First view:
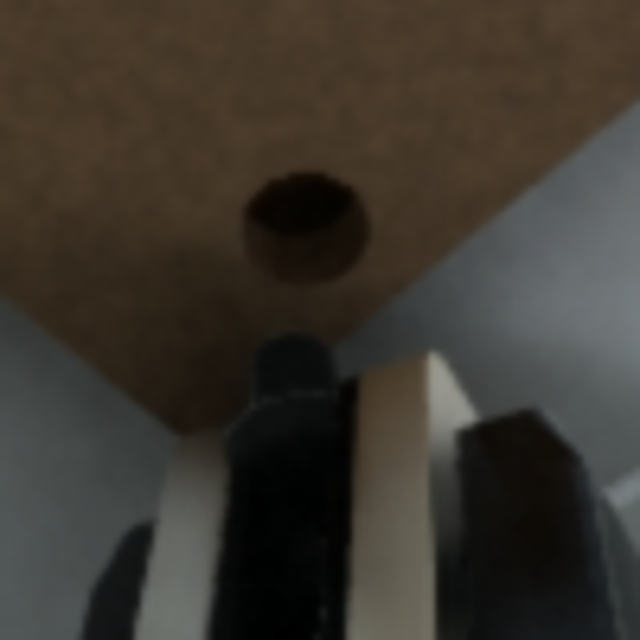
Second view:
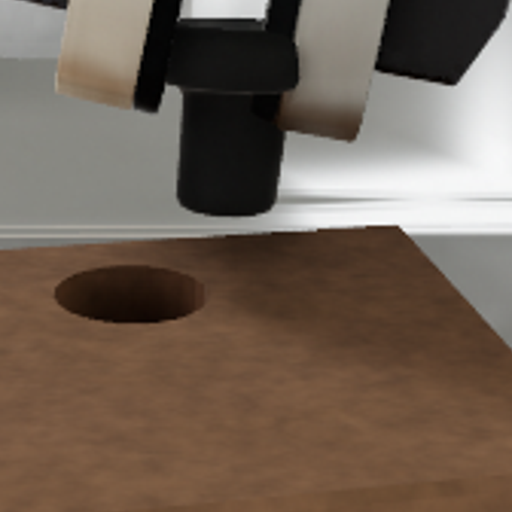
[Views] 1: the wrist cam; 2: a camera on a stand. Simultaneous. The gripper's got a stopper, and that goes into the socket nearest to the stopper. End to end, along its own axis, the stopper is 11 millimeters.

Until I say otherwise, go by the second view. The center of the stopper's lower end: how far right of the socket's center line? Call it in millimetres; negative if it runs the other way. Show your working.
Leading end at [225, 211], socket at [132, 293]
Gap along the axis ≈ 2.6 mm
Pushed straight in, it lands at [224, 252]
Its miss has a component of 91.4 px right
Scale that way ≈ 17.23 px/mm
Offset = 91.4 / 17.23 = 5.3 mm
=> +5.3
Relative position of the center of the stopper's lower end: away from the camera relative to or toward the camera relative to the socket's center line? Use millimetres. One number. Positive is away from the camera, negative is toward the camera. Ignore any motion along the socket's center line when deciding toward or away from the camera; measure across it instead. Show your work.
The second view: leading end at [225, 211], socket at [132, 293]
The first view: leading end at [291, 358], socket at [304, 231]
Let g be the gap along the axis, d the offset away from the second view's camera, and s the offset to the right in the second view
s ≈ 5.3 mm
In the second view it looks 4.9 mm out along the axis: 0.93 g + 0.37 d - 0.01 s = 4.9
In the first view it looks 8.4 mm out along the axis: 0.51 g + 0.8 d + 0.32 s = 8.4
Solving: g = 2.7 mm, d = 6.7 mm
=> +6.7
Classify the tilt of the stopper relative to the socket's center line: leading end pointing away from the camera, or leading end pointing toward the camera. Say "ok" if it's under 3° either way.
toward
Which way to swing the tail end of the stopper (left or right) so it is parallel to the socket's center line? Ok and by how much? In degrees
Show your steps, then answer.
Leading end at [225, 211]
10 mm back along its center line: [240, 44]
If it were straight, that would be at [228, 48]
The difference has a component of 12.6 px right
At about 17.23 px/mm, that's 12.6 / 17.23 = 0.7 mm
Its tail end leans asin(0.7 / 10) = 4° that way, so its leading end points left
=> left, 4°
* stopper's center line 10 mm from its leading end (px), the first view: [305, 476]
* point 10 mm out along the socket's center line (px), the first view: [319, 314]
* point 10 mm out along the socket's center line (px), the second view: [133, 124]
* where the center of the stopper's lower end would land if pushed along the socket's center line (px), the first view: [288, 335]
